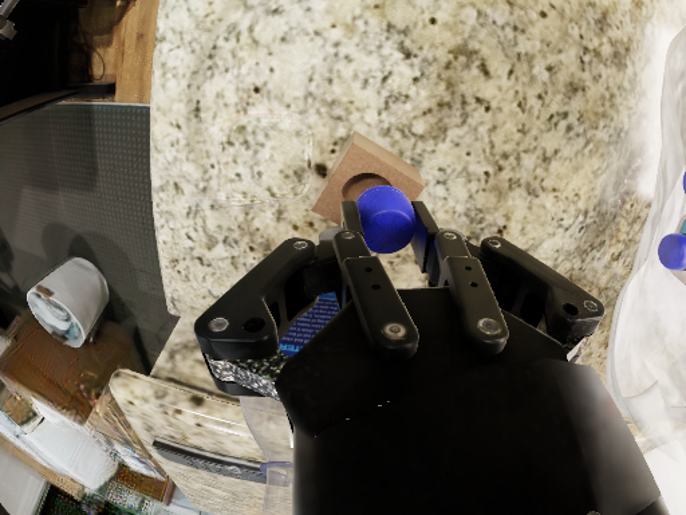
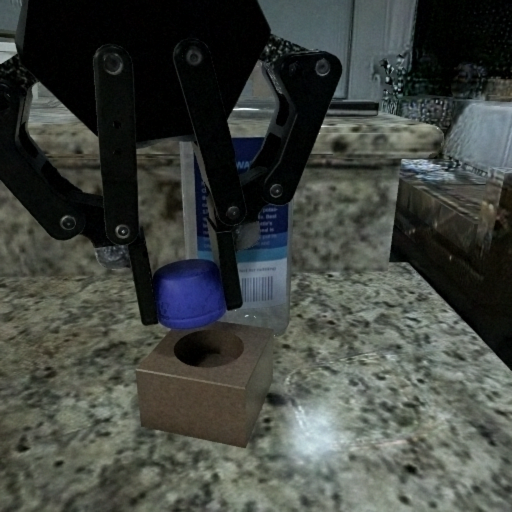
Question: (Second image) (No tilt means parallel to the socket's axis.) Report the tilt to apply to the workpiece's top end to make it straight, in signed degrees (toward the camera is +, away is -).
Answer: +4°

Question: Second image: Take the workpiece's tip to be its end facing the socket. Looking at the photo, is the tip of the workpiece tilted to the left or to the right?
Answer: To the right.

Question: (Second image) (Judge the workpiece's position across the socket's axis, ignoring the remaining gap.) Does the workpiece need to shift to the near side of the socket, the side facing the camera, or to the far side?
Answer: far

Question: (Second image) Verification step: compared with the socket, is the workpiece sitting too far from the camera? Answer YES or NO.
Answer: NO

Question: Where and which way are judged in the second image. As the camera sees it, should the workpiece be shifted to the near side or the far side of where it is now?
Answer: the far side

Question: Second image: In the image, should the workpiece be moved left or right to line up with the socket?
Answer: Right

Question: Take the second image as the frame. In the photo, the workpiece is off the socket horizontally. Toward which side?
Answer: The left side

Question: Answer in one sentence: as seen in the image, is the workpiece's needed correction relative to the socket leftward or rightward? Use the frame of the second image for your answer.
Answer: Its needed correction is rightward.
